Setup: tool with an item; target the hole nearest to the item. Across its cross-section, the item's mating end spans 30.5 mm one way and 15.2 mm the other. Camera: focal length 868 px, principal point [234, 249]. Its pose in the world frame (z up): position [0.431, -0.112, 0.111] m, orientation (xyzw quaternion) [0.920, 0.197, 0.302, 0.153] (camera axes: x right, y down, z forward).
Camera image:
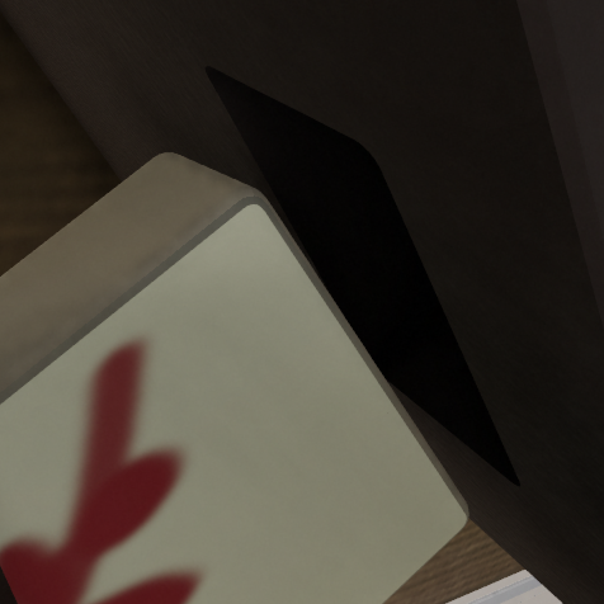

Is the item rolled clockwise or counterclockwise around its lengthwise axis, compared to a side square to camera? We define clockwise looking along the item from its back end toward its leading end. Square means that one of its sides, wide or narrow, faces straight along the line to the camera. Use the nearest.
clockwise

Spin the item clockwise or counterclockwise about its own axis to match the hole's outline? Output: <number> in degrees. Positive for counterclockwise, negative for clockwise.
-13

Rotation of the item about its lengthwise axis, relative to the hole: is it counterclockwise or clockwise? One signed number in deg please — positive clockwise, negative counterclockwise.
-13

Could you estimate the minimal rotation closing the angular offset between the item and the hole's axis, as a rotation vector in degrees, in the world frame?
[0, 0, -1]

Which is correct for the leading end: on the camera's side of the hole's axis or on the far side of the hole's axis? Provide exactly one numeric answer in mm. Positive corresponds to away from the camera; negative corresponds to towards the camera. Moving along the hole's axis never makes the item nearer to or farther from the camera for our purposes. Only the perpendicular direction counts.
+4

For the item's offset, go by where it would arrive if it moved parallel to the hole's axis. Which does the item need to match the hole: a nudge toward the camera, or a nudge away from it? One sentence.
It needs a nudge toward the camera.

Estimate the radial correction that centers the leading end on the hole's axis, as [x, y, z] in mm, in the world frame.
[-2.1, 1.2, 2.7]

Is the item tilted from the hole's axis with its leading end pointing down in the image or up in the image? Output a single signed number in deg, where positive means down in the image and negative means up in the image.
-1

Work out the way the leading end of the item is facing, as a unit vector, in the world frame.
[0.46, 0.89, -0.01]

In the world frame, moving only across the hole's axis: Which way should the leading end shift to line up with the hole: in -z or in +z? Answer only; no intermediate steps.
+z

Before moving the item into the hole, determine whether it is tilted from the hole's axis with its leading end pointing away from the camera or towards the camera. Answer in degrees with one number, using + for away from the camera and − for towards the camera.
-1
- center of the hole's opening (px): [371, 290]
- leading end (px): [328, 323]
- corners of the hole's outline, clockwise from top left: [199, 60], [371, 148], [524, 492], [372, 368]
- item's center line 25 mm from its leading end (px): [42, 584]
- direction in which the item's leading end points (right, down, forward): [0.74, -0.65, 0.15]
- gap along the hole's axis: 3 mm
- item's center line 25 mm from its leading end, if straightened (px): [36, 578]
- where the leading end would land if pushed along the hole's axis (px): [359, 295]
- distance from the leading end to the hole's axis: 4 mm
